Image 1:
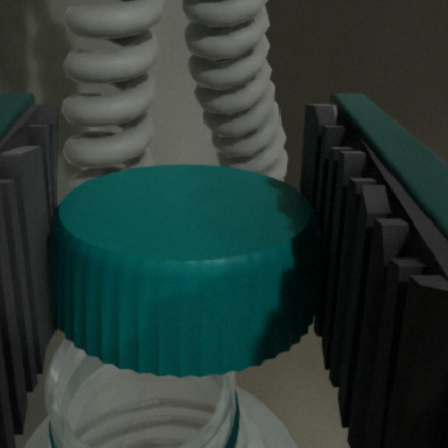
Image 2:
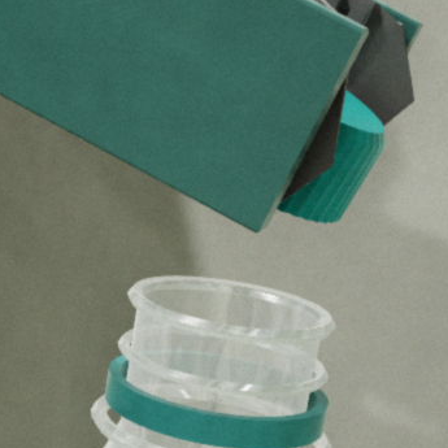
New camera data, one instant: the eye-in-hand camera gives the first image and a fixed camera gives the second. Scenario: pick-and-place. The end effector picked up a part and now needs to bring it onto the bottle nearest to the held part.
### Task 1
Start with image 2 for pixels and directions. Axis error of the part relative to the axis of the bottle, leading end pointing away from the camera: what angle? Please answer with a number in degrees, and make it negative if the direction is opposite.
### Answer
7

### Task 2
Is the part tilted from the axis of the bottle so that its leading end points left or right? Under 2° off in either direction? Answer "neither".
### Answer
left

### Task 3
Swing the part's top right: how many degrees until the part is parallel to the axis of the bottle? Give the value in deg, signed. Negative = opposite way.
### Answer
-22

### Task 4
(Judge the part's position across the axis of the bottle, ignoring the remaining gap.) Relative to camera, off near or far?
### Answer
Near

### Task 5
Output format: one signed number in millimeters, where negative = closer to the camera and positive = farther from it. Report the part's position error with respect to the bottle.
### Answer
-6.3

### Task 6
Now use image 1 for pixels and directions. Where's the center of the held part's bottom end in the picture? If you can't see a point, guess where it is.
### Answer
[184, 294]

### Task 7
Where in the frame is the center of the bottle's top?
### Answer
[140, 372]

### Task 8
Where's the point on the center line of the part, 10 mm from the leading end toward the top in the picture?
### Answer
[185, 218]

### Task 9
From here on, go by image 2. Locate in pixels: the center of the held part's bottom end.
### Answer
[231, 151]

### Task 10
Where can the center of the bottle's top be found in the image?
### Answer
[232, 301]

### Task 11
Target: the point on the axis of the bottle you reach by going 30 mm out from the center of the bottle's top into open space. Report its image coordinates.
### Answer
[270, 75]

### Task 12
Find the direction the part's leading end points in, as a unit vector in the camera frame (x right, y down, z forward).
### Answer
[-0.48, 0.79, 0.38]

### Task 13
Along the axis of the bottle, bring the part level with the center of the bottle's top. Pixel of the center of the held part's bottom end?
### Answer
[205, 307]

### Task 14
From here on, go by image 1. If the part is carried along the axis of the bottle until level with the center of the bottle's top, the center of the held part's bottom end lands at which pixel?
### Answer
[187, 382]

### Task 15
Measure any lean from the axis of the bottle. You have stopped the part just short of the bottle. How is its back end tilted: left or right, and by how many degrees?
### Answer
Right, 3°

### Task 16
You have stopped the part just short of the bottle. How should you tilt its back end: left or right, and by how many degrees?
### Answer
Left, 3°
